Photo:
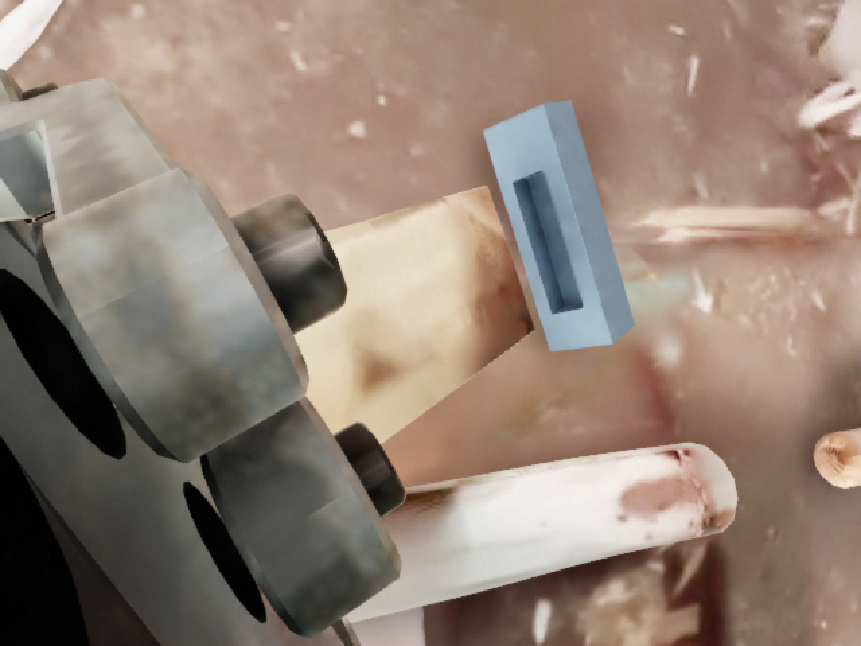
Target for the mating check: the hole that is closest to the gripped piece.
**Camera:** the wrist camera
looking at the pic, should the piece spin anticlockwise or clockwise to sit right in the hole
clockwise

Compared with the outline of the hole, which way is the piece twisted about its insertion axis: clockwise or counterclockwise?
It's twisted counterclockwise.

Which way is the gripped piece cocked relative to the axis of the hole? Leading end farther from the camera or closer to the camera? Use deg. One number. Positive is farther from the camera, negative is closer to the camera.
7

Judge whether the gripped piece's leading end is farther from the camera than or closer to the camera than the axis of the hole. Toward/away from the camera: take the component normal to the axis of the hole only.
farther
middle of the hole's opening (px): (547, 244)
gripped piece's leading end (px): (498, 262)
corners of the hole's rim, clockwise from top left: (511, 181), (543, 169), (584, 308), (551, 314)
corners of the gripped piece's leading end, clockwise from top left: (458, 196), (488, 184), (537, 329), (506, 336)
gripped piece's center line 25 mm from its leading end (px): (467, 277)
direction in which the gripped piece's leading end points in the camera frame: [0.53, -0.28, 0.80]
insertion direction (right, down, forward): [0.61, -0.31, 0.73]
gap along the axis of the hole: 36.0 mm
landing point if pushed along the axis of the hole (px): (543, 242)
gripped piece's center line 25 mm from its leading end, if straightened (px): (461, 279)
